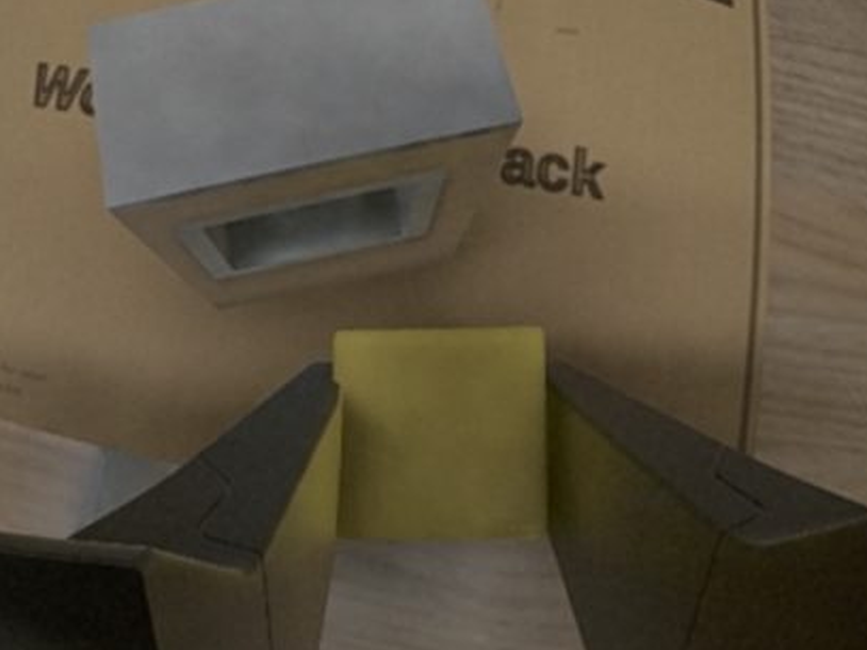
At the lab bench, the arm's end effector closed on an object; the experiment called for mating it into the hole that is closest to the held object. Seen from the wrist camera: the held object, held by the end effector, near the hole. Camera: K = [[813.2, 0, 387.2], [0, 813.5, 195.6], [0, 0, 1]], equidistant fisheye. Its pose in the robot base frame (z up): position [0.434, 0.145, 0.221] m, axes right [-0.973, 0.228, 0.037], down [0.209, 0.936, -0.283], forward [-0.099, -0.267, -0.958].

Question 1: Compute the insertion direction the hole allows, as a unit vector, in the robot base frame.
[0.00, -1.00, 0.00]

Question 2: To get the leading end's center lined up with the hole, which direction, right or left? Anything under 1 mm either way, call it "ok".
left

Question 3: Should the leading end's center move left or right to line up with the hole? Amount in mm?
left, 13.3 mm

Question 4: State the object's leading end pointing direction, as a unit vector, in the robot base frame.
[-0.23, -0.97, 0.00]

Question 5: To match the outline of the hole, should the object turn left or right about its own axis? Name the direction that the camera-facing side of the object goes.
right

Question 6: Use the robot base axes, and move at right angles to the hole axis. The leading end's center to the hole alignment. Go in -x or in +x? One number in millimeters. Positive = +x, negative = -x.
13.3

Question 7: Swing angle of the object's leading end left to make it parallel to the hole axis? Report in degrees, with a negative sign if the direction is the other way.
13

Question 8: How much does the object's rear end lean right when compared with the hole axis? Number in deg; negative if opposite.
-13

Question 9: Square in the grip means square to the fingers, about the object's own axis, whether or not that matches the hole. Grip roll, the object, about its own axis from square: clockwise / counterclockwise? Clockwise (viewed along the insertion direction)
counterclockwise

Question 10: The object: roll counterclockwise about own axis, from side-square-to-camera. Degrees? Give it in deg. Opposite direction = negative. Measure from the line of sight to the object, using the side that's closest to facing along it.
2

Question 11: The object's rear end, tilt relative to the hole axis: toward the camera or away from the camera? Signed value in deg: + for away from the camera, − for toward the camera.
-1

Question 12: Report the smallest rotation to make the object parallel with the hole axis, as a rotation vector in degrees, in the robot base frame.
[0, 0, 13]

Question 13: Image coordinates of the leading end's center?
[441, 339]

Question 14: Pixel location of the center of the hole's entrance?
[315, 231]

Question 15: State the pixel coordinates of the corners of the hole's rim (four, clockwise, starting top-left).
[201, 228], [419, 181], [406, 233], [233, 271]

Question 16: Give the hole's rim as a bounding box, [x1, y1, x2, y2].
[201, 181, 419, 271]

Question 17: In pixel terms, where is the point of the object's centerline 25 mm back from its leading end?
[442, 525]

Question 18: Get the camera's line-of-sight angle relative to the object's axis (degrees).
84°

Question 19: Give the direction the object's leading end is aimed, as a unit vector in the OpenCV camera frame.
[0.00, -0.96, 0.28]

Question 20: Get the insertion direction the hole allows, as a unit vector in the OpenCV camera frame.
[-0.23, -0.94, 0.27]

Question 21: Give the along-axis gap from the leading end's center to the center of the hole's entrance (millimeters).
18.3 mm

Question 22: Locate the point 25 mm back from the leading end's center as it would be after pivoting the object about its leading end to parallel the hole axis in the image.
[485, 519]

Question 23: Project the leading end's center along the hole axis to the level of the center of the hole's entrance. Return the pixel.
[409, 210]
